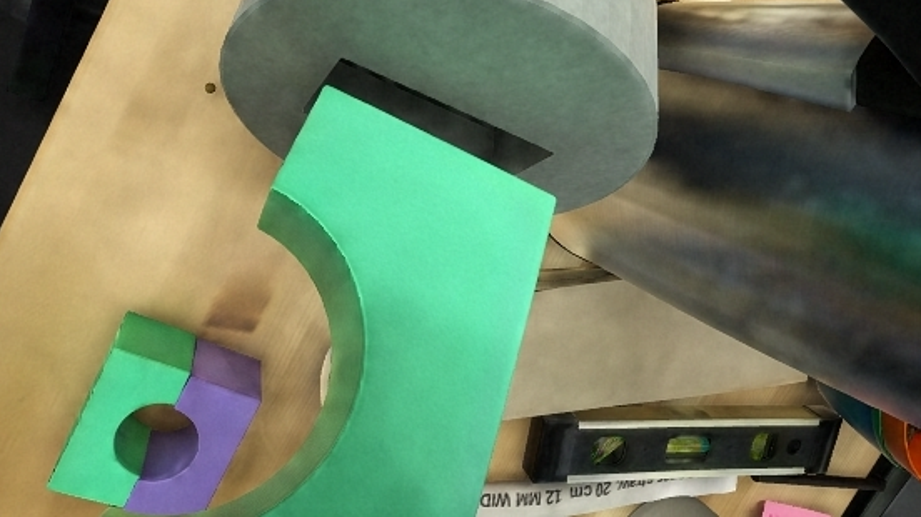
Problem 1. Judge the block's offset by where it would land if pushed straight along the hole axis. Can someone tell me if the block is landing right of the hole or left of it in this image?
It's landing right of it.
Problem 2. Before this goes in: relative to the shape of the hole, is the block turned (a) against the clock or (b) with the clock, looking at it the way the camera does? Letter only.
a
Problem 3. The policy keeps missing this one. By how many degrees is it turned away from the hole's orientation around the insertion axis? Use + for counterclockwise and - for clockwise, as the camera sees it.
8°
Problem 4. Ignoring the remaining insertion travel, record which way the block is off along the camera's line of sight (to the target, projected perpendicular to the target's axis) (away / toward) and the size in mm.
Toward, 4.2 mm
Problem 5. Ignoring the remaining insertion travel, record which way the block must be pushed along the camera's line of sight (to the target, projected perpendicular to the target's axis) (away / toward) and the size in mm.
Away, 4.2 mm
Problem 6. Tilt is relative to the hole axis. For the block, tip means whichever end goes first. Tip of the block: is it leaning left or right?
Right.
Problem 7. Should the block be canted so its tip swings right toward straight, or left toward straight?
Left
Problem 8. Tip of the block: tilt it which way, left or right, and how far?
9° to the left
